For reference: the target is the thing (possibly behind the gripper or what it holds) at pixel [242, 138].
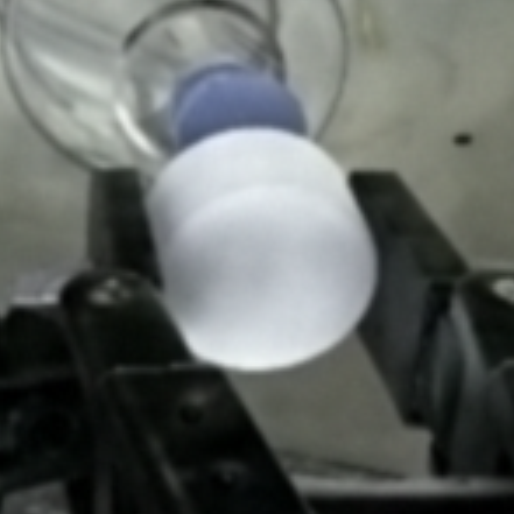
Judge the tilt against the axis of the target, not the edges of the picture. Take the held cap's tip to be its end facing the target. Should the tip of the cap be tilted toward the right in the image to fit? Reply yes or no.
no

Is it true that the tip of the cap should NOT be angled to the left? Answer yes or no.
no

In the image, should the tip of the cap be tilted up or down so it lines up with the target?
down

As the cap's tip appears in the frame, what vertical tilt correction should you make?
Tip tilted down

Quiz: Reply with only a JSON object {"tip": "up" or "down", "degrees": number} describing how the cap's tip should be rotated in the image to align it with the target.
{"tip": "down", "degrees": 10}

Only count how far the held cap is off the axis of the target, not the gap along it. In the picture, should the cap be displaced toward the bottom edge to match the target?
No
